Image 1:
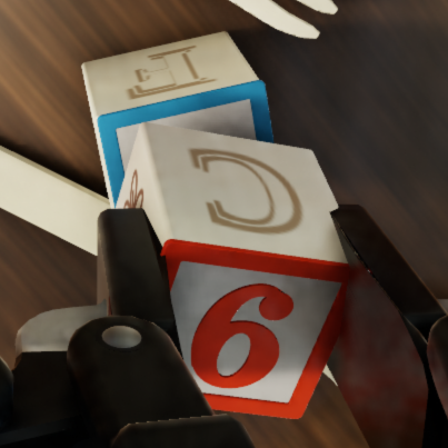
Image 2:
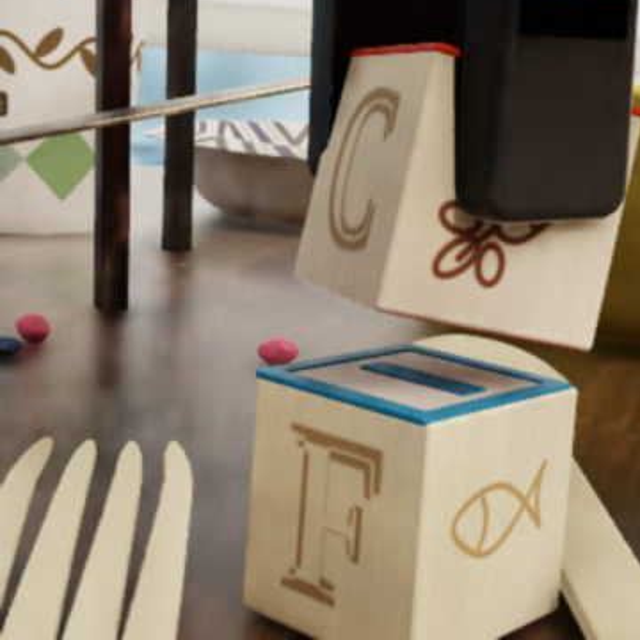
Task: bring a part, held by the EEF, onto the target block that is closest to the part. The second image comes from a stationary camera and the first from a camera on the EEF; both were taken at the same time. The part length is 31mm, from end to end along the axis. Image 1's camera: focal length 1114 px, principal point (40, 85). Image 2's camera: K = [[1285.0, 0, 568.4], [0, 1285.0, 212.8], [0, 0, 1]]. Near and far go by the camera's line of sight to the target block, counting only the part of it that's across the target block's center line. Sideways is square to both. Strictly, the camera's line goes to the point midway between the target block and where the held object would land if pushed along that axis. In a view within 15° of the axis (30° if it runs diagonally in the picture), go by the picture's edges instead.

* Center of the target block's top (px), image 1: (192, 175)
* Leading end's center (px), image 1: (202, 208)
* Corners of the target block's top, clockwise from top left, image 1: (91, 118), (264, 79), (290, 230), (124, 266)
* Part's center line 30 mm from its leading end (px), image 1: (233, 334)
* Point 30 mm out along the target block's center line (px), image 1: (224, 255)
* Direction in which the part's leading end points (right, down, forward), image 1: [-0.02, -0.50, 0.87]
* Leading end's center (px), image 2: (437, 313)
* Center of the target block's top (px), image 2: (419, 375)
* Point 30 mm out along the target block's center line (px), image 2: (435, 136)
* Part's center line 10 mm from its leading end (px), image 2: (456, 236)
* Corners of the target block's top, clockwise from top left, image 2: (252, 368), (408, 339), (579, 382), (433, 422)
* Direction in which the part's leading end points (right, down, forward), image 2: [-0.23, 0.97, -0.03]
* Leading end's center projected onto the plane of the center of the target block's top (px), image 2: (433, 372)
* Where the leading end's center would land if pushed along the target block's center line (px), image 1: (195, 189)
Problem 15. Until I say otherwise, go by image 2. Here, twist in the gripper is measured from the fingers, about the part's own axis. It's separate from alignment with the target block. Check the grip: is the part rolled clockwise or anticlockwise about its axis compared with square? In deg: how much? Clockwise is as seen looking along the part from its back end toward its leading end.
Clockwise, 11 deg
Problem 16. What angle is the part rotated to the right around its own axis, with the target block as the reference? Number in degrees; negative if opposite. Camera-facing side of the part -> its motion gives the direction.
-24
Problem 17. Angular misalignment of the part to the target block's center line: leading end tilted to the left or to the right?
Left
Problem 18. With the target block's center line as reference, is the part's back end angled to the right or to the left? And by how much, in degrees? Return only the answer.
Right, 10 deg
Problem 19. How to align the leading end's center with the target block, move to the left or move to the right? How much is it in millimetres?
Left, 1.8 mm
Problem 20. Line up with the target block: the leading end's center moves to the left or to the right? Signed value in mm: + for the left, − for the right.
1.8
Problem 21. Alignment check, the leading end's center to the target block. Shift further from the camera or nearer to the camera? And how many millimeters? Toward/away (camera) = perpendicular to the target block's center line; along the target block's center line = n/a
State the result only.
Nearer, 2.0 mm
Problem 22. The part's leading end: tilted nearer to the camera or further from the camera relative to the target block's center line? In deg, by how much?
Nearer, 7 deg
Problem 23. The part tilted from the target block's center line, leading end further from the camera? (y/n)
No
